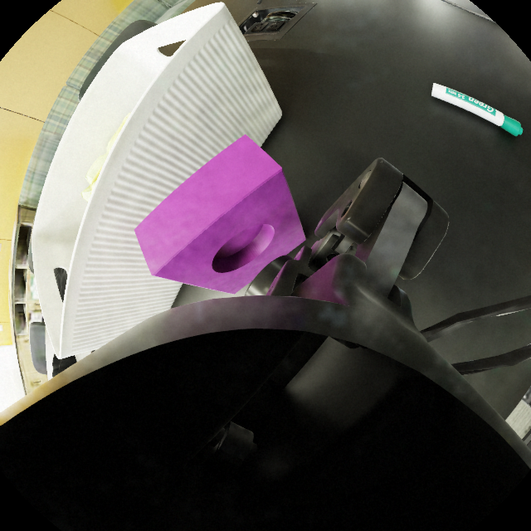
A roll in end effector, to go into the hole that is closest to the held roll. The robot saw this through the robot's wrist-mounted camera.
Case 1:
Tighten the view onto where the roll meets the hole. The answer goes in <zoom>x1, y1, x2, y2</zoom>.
<zoom>180, 180, 330, 330</zoom>
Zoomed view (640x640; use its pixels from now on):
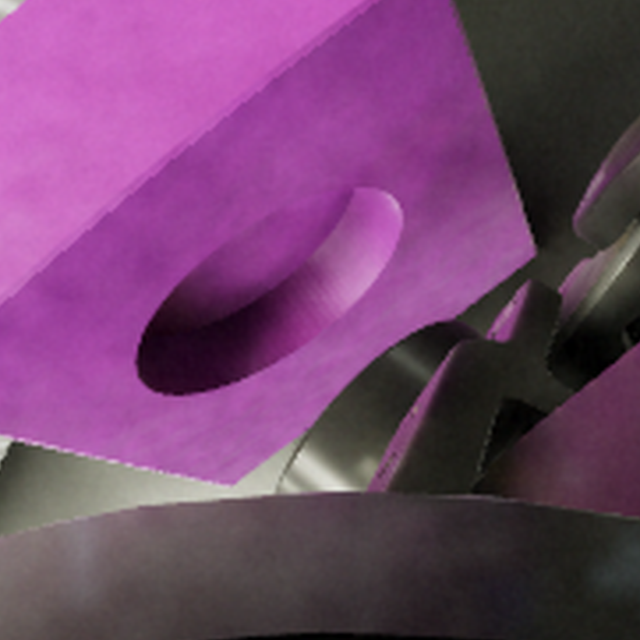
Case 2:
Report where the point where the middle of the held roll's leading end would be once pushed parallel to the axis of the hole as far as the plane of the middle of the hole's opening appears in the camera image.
[275, 297]
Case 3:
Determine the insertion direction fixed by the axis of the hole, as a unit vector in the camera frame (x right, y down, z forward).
[-0.55, -0.77, 0.31]
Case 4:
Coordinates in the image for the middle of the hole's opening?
[273, 298]
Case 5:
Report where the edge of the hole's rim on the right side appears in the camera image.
[401, 210]
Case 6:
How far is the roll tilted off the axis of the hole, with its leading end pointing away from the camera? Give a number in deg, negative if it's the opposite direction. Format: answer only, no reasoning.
7
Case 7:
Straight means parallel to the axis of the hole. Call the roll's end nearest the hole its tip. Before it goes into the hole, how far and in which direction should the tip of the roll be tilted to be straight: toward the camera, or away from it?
7° toward the camera
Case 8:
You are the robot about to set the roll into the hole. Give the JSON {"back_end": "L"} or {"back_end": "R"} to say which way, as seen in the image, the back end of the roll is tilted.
{"back_end": "R"}
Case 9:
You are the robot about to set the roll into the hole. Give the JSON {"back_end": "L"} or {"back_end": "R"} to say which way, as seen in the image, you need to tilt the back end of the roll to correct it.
{"back_end": "L"}
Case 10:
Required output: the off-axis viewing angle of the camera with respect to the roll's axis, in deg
69
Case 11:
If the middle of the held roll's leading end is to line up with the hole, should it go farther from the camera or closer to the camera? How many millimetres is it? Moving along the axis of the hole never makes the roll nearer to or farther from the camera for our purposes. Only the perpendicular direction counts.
0.2 mm closer
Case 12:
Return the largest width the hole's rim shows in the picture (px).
312
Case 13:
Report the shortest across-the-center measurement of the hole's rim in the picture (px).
129
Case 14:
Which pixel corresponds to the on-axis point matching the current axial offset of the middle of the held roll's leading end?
[372, 440]
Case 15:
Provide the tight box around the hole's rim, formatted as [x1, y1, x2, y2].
[135, 187, 401, 395]
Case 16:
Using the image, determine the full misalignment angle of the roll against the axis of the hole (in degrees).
15
